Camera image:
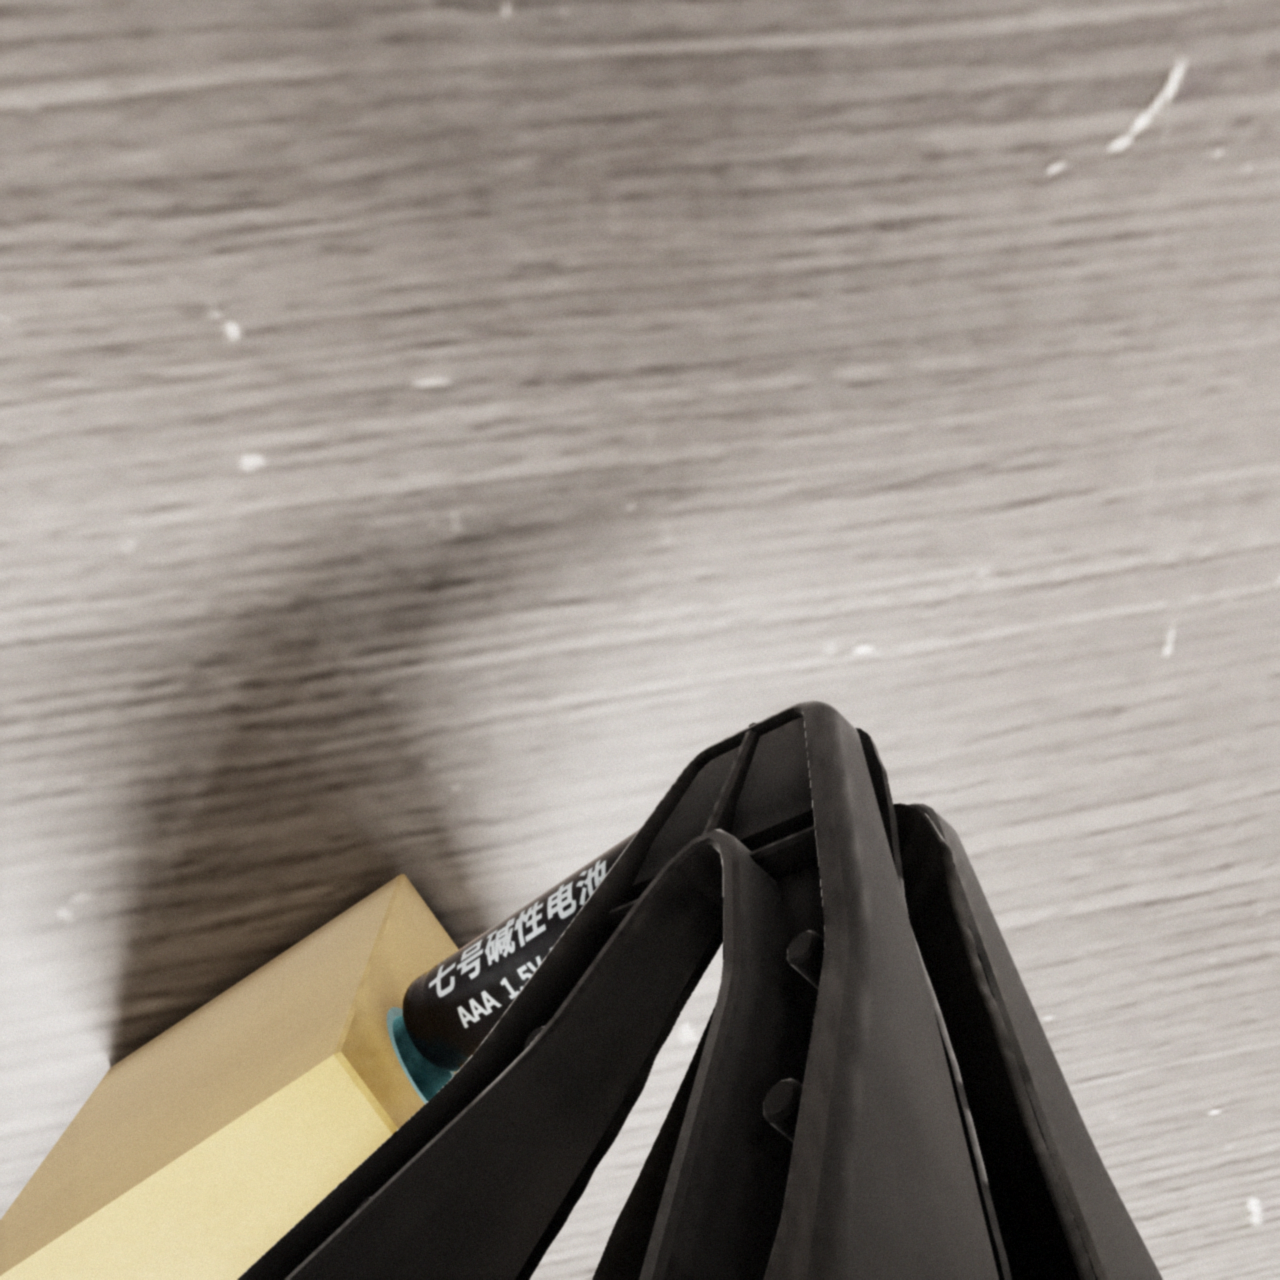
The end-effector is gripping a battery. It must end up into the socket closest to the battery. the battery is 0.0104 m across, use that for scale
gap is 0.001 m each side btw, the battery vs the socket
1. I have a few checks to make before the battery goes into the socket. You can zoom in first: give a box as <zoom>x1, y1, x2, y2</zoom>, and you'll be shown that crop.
<zoom>320, 810, 660, 1150</zoom>
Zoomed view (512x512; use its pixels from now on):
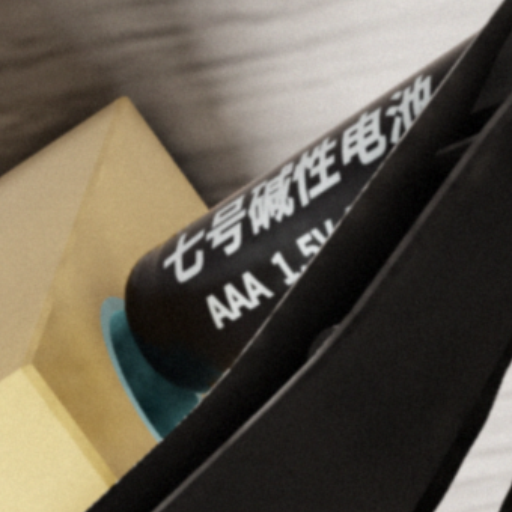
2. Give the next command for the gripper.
Tilt the battery's rear end 26.3 deg away from the camera, pivoting on its leading end. Shift the battery 3.1 mm down in the image. Then slide it straight in.
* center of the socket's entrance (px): x=163, y=390
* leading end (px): x=178, y=324
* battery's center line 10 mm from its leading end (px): x=277, y=261
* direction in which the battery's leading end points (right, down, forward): [-0.71, 0.53, 0.46]
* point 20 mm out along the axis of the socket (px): x=411, y=225
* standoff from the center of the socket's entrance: 3.1 mm
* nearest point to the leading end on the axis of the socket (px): x=201, y=364
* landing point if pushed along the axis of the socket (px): x=140, y=349
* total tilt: 26.3 deg
